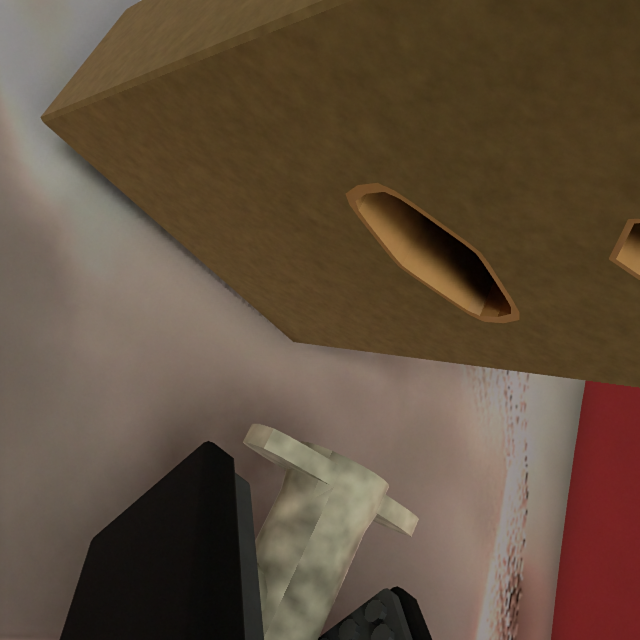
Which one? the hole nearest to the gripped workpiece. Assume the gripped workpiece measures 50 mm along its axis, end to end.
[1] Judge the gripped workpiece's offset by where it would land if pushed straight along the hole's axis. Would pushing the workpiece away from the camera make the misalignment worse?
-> Yes

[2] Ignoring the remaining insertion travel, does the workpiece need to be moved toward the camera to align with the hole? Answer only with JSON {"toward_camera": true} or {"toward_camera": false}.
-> {"toward_camera": true}

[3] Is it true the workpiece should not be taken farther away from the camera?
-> Yes
